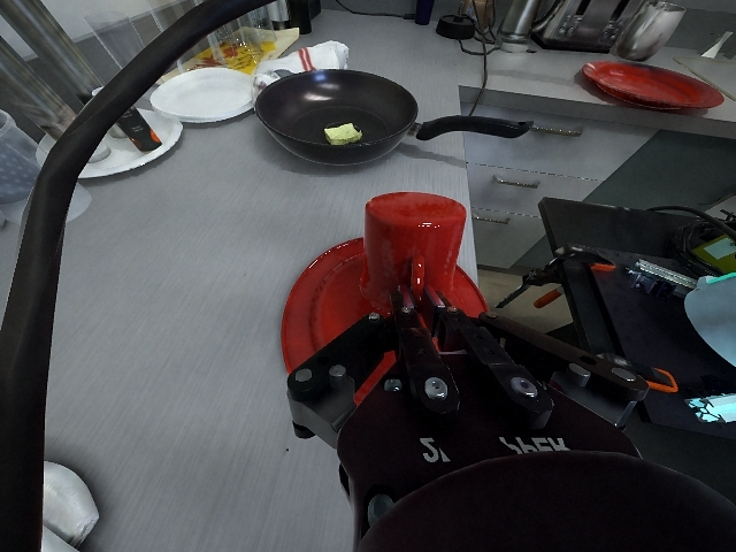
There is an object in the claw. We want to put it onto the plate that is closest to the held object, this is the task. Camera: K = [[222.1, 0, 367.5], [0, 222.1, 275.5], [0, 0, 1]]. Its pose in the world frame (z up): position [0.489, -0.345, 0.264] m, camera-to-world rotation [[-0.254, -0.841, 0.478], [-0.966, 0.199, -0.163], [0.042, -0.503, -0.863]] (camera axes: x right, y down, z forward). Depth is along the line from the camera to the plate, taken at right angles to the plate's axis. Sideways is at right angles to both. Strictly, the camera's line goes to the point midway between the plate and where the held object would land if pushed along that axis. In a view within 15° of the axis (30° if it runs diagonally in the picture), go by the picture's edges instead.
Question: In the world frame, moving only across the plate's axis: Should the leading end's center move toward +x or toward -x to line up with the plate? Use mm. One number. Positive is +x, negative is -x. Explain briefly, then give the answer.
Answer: Move to the right ≈ -4.4 mm, along [-0.61, -0.80, 0.00]
Move further from the camera ≈ -13.1 mm, along [0.80, -0.61, 0.00]
x: -4.4 × -0.61 + -13.1 × 0.8 = -7.8 mm
Final answer: -7.8
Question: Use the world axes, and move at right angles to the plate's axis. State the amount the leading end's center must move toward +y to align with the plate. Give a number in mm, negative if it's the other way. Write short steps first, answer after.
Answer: Move to the right ≈ -4.4 mm, along [-0.61, -0.80, 0.00]
Move further from the camera ≈ -13.1 mm, along [0.80, -0.61, 0.00]
y: -4.4 × -0.8 + -13.1 × -0.61 = 11.5 mm
Final answer: 11.5
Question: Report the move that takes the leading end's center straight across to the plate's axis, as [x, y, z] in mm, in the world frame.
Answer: [-7.8, 11.5, 0.0]
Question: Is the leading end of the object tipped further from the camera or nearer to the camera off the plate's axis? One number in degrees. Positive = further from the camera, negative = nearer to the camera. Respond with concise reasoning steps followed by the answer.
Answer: Leading end at (405, 285)
50 mm back along its center line: (410, 239)
If it were straight, that would be at (416, 256)
The difference has a component of 17.5 px further from the camera
At about 0.93 px/mm, that's 17.5 / 0.93 = 18.8 mm
Its upper end leans asin(18.8 / 50) = 22° that way, so its leading end points nearer to the camera
Final answer: -22
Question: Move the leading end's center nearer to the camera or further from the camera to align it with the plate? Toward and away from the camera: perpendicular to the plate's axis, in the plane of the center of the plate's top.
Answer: Nearer
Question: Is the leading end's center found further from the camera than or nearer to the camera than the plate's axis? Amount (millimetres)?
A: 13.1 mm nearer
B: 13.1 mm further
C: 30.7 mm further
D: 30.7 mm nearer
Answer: B
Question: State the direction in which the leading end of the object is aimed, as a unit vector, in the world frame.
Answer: [-0.42, 0.07, -0.90]
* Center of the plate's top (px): (390, 311)
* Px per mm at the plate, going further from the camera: 0.8
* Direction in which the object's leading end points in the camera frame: [0.00, 0.82, 0.57]
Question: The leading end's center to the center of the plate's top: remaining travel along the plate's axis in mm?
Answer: Can't tell exactly from this far: about 26 to 53 mm. A closer look would settle it.
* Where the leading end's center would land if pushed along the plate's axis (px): (398, 303)
